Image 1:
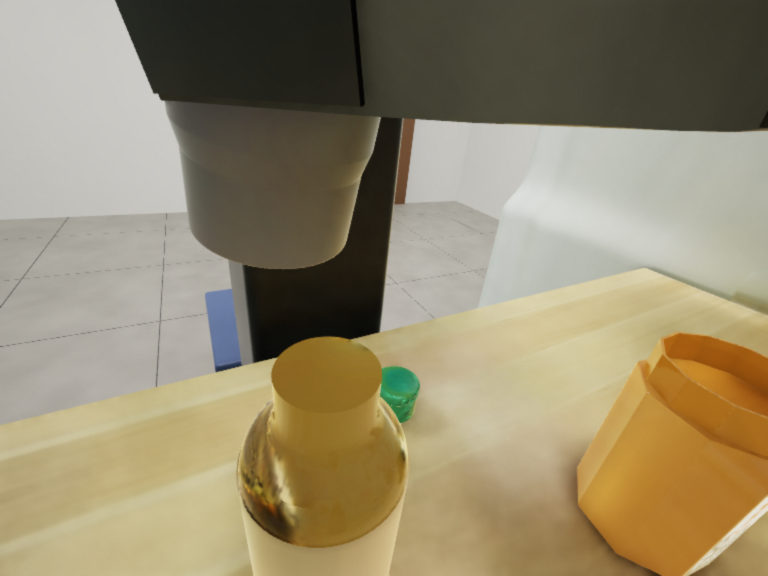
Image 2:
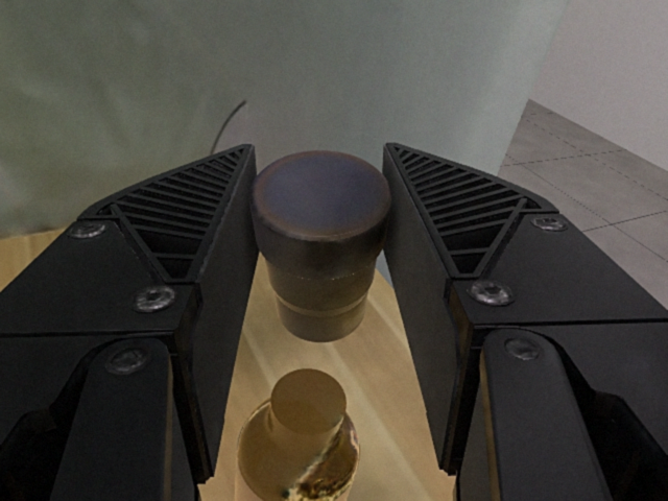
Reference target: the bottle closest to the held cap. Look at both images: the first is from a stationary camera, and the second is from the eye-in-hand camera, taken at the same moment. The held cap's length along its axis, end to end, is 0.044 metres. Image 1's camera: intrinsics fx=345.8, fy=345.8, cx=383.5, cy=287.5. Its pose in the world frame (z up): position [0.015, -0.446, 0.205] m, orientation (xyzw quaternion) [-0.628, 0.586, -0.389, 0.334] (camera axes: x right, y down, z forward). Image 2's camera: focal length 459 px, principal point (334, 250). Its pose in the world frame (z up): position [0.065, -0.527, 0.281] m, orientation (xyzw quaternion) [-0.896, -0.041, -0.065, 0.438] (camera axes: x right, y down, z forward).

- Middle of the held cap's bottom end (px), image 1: (273, 226)
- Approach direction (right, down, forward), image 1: [-0.10, 0.87, 0.47]
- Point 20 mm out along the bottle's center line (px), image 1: (329, 293)
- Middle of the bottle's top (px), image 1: (327, 369)
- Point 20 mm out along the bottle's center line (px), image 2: (316, 360)
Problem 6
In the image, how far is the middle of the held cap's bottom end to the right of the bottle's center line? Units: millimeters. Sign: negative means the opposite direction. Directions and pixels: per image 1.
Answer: -10.1
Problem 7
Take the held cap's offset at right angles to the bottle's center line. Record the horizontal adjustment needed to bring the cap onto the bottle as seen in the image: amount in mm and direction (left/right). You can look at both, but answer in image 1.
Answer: 10.1 mm right
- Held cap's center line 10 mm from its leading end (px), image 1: (277, 171)
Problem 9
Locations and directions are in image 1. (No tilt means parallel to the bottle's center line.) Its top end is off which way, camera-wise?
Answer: Toward the camera.
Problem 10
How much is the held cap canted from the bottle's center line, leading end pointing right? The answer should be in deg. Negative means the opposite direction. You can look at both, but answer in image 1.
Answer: -7.0
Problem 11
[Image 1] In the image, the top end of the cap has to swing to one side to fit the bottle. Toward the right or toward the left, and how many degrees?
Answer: Toward the left, 7.0°
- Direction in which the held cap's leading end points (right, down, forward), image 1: [-0.25, 0.78, 0.58]
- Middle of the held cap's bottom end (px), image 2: (321, 305)
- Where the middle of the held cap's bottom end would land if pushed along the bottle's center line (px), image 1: (281, 368)
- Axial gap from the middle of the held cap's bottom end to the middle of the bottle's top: 33.3 mm
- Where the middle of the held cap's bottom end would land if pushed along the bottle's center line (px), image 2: (308, 373)
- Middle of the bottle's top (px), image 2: (308, 399)
